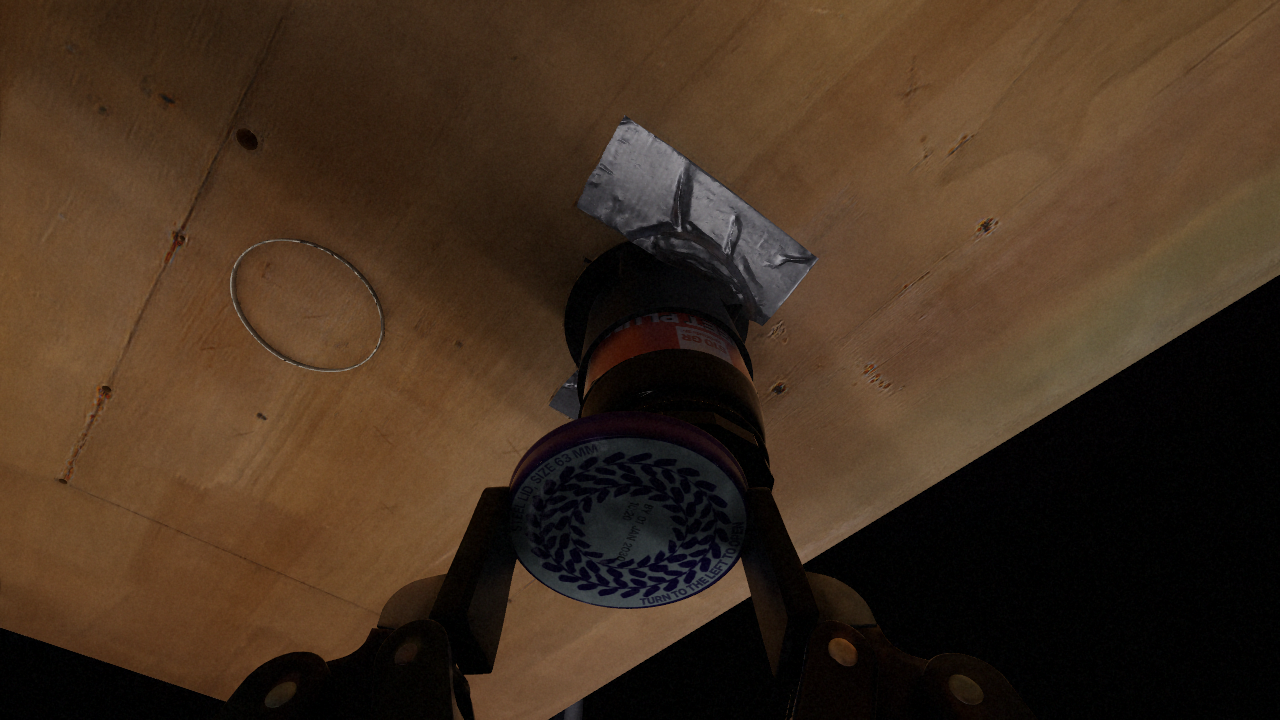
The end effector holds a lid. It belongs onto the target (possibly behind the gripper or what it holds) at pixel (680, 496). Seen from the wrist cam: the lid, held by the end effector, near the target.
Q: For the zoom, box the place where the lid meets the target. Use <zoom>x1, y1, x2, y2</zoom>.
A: <zoom>410, 180, 950, 720</zoom>
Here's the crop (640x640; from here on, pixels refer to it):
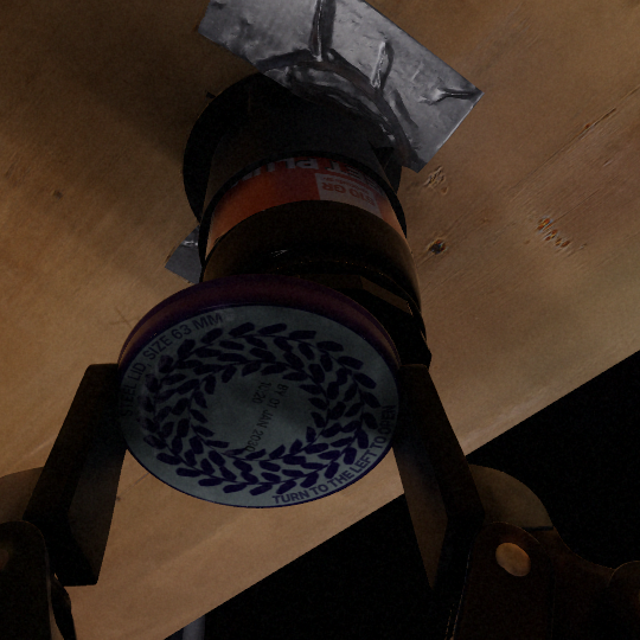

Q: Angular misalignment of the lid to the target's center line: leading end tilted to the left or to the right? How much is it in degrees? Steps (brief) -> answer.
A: Leading end at (259, 390)
10 mm back along its center line: (258, 424)
If it were straight, that would be at (259, 425)
The difference has a component of 0.6 px to the left
At about 4.53 px/mm, that's 0.6 / 4.53 = 0.1 mm
Its back end leans asin(0.1 / 10) = 1° that way, so its leading end points to the right
Answer: Right, 1 deg

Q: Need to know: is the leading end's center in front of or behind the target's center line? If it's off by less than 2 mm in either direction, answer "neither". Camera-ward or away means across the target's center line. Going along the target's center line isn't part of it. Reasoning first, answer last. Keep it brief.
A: Leading end at (259, 390), target at (320, 375)
Gap along the axis ≈ 13.9 mm
Pushed straight on, it lands at (259, 348)
Its miss has a component of 30.4 px toward the viewer
Scale that way ≈ 2.82 px/mm
Offset = 30.4 / 2.82 = 10.8 mm
Answer: In front

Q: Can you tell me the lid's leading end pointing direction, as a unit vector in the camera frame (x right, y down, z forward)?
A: [-0.01, -0.46, 0.89]

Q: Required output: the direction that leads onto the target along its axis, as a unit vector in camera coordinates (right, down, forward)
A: [-0.02, -0.48, 0.88]
